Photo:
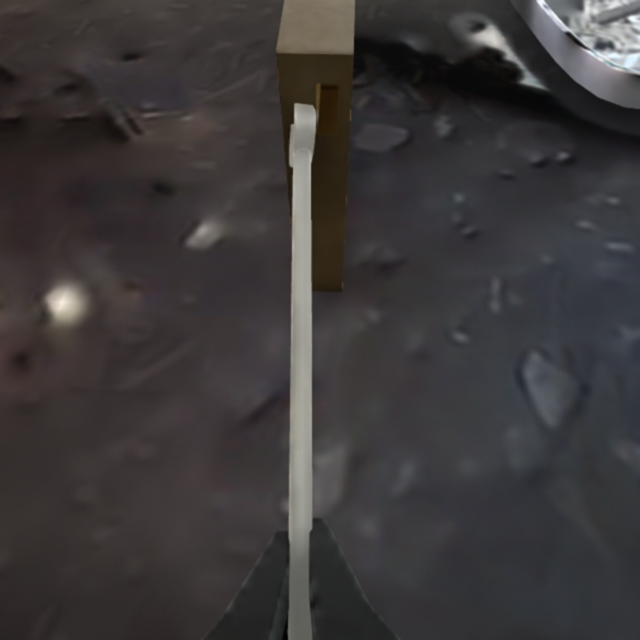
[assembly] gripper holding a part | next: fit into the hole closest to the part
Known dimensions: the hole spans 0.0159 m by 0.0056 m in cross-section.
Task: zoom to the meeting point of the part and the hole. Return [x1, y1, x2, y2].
[80, 0, 410, 330]
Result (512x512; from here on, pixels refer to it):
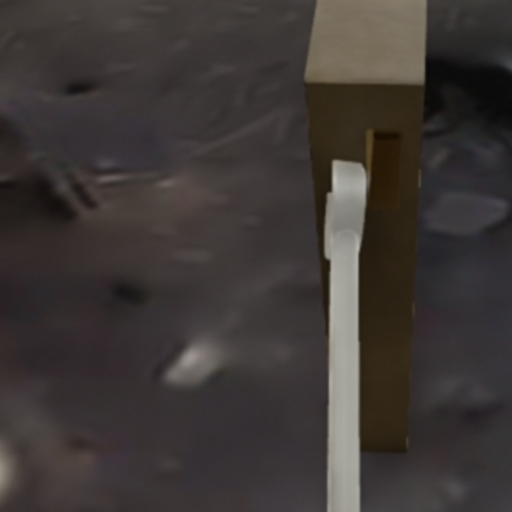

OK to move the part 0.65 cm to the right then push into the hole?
No. Swing the part's rear end 4.2° to the left and 10.0° nearer to the camera, pivoting on its leading end. Roll it 10.6° anticlockwise, as seen from its rear end. Then make that move, and push it straight in.

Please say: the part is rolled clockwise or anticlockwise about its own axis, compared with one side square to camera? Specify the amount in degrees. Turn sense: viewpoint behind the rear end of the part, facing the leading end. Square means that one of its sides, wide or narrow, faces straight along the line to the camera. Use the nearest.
clockwise, 7.9°

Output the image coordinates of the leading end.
(344, 178)

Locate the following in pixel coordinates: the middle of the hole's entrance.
(383, 171)

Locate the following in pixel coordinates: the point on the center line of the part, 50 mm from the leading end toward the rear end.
(343, 441)

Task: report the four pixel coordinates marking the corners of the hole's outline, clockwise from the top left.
(366, 129), (400, 130), (398, 209), (367, 209)

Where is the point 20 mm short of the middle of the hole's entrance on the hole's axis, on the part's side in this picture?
(377, 249)

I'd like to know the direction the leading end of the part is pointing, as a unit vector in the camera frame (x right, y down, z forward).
[-0.01, -0.93, 0.37]

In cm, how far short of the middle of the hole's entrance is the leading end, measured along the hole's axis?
0.31 cm

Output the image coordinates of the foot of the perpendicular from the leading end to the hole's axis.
(382, 182)

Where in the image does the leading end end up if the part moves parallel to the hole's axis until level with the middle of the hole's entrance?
(345, 166)
